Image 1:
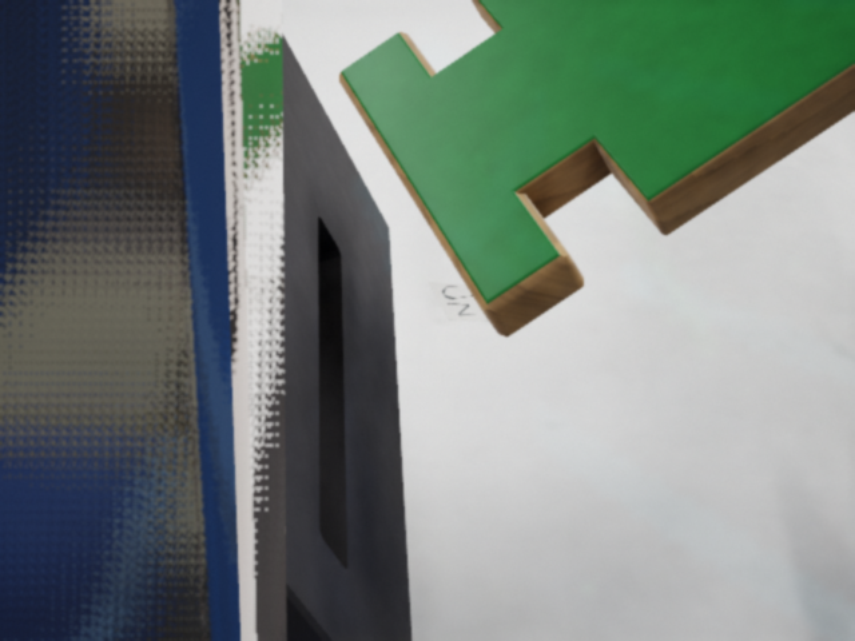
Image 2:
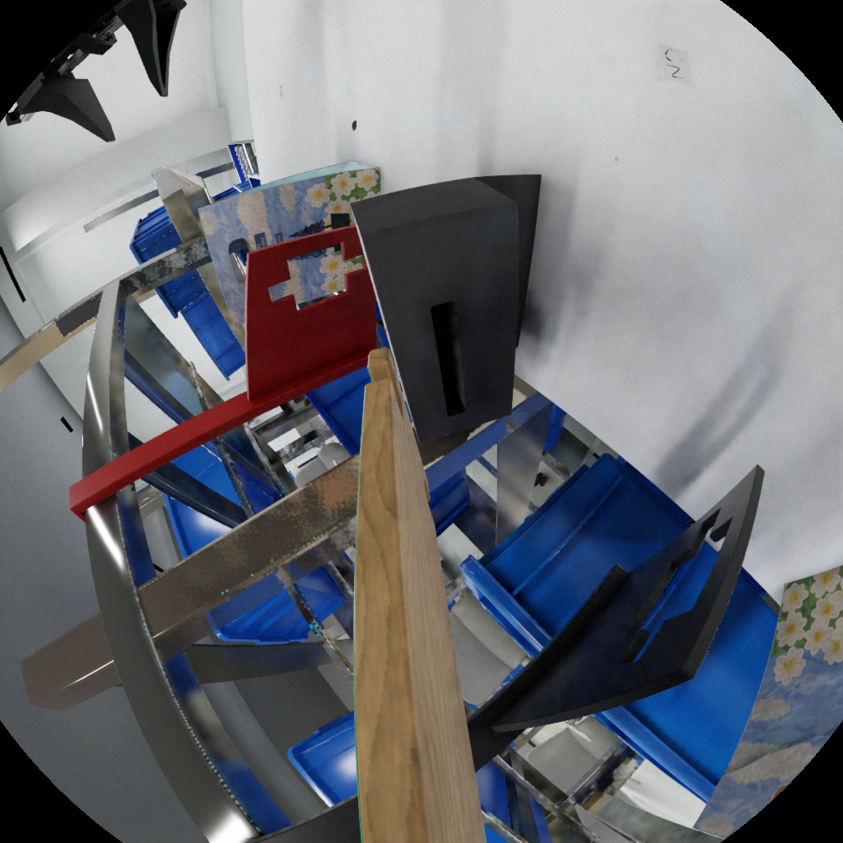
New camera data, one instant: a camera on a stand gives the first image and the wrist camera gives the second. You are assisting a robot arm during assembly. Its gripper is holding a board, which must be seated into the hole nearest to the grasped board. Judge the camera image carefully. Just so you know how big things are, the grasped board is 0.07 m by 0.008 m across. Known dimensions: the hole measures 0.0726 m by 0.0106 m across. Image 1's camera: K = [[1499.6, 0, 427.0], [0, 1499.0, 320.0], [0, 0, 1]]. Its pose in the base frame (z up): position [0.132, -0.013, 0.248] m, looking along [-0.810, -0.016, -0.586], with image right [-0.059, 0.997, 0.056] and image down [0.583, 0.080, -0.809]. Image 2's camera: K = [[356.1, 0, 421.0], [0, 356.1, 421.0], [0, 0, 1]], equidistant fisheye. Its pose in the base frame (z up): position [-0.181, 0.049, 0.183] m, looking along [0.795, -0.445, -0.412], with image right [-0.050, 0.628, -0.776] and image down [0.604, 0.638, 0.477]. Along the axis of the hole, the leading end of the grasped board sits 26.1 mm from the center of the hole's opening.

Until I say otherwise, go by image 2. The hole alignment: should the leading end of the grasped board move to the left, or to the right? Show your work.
Leading end at (401, 424), hole at (451, 367)
Gap along the axis ≈ 26.1 mm
Pushed straight in, it lands at (389, 381)
Its miss has a component of 63.3 px to the left
Scale that way ≈ 2.17 px/mm
Offset = 63.3 / 2.17 = 29.2 mm
Final answer: Right
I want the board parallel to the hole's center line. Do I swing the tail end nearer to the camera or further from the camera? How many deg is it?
Further, 18 degrees
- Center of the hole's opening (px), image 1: (331, 377)
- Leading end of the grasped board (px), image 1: (410, 195)
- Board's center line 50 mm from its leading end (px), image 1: (686, 8)
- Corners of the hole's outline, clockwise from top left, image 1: (318, 213), (341, 252), (347, 572), (319, 534)
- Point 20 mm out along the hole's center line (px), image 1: (442, 343)
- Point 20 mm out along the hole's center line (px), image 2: (465, 397)
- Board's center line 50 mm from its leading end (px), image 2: (410, 518)
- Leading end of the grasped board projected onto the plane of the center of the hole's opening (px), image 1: (255, 246)
